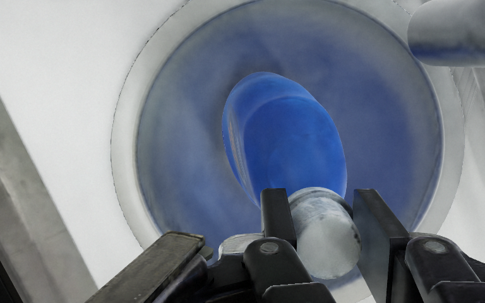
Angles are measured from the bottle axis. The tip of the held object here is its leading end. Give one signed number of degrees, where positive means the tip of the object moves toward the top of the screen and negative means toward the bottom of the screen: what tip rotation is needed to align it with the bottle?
3
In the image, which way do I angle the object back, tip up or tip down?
Tip up
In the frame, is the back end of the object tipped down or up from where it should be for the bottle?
up
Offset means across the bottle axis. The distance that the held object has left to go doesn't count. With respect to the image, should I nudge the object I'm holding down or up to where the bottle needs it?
up
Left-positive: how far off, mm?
3 mm
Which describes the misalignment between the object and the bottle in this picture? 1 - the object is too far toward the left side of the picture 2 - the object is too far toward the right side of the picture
1
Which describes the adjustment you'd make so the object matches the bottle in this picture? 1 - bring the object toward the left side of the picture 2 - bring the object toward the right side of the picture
2
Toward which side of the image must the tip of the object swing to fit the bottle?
Left
